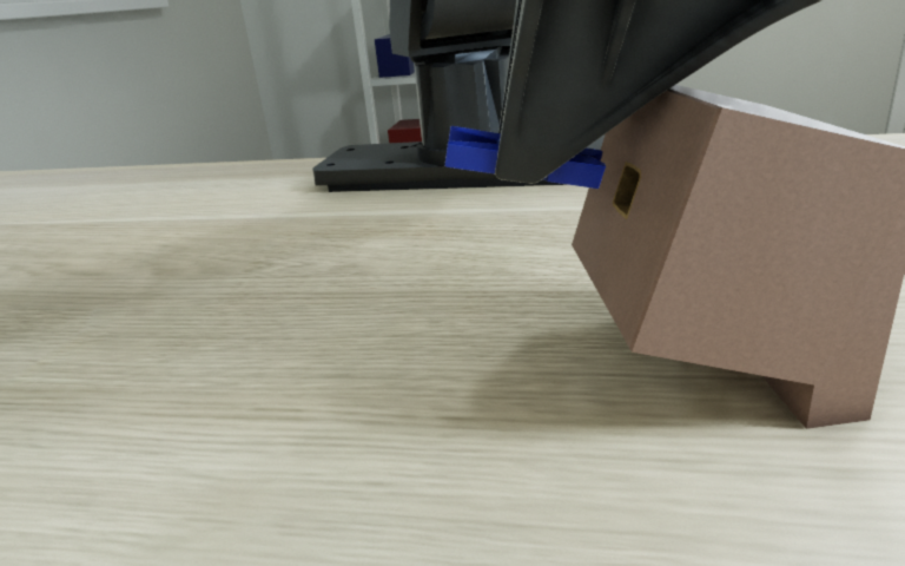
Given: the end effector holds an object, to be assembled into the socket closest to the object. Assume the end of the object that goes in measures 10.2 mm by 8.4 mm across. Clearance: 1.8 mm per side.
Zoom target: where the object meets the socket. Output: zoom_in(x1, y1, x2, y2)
zoom_in(550, 130, 670, 250)
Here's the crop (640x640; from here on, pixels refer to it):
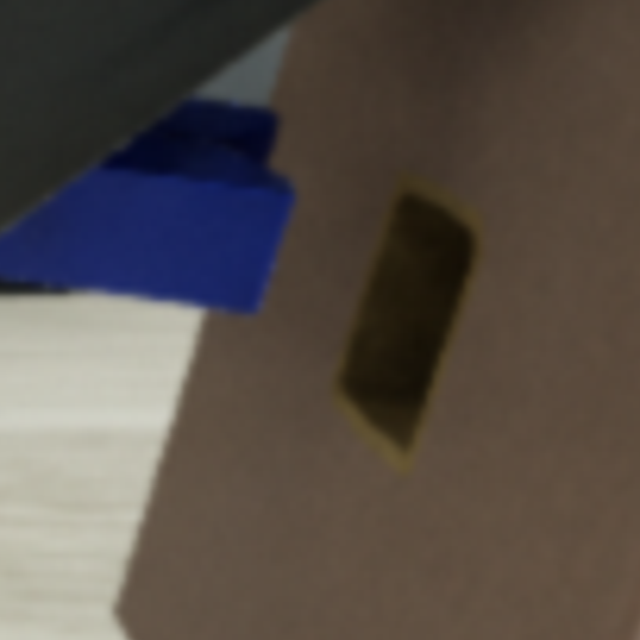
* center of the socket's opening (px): [405, 316]
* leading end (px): [270, 213]
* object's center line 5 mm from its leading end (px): [180, 199]
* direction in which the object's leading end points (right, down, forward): [0.99, 0.15, 0.01]
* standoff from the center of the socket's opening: 7 mm
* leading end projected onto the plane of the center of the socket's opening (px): [391, 238]
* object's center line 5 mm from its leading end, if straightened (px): [182, 194]
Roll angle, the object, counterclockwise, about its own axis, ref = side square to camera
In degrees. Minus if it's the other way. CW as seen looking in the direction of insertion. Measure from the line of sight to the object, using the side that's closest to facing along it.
-29
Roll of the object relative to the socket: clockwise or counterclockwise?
clockwise
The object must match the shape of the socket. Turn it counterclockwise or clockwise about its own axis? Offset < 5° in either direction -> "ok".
counterclockwise
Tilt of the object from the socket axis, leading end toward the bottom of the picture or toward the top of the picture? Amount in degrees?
3° up
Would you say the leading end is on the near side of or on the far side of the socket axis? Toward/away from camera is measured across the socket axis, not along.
far side
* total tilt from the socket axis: 6°
